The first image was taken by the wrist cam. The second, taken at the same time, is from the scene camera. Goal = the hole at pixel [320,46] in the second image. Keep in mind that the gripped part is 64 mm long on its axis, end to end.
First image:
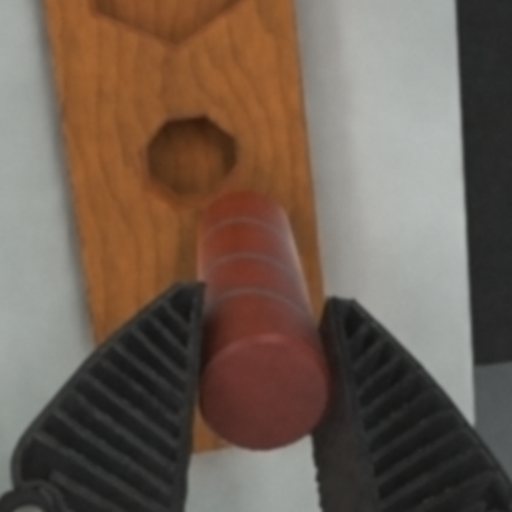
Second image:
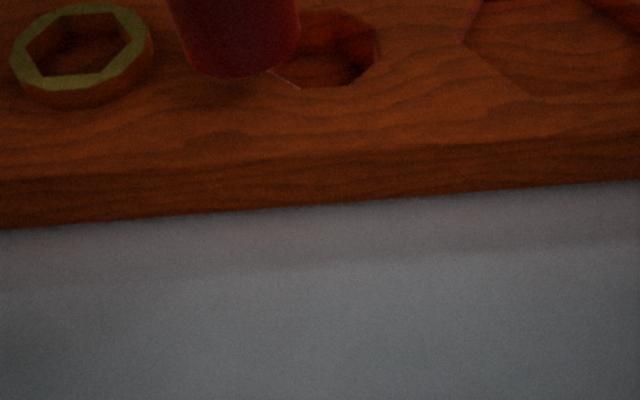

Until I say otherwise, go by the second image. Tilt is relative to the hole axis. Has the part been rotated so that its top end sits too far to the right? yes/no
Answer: no

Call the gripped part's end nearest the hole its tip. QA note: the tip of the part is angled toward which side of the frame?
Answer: Right

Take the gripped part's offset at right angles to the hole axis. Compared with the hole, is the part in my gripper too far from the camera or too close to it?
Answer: It's too close to the camera.

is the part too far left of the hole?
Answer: yes
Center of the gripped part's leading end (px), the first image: [243, 231]
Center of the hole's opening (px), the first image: [191, 164]
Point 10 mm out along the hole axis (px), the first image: [190, 174]
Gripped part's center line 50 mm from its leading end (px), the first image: [259, 349]
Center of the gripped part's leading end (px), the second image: [243, 41]
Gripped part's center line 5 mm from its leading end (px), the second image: [237, 21]
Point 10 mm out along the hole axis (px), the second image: [319, 10]
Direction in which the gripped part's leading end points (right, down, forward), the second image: [0.13, 0.59, 0.80]
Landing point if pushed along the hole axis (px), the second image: [251, 87]
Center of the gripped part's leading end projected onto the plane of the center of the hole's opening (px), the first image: [241, 214]

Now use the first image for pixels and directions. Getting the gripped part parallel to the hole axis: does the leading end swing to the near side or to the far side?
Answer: Far side

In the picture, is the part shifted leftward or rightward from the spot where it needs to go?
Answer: It's shifted rightward.

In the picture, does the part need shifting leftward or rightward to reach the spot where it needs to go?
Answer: It needs shifting leftward.

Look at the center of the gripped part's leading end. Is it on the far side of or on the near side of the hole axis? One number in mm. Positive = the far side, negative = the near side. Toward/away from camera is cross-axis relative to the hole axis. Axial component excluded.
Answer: 15.5

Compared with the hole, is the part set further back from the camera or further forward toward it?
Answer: Further back
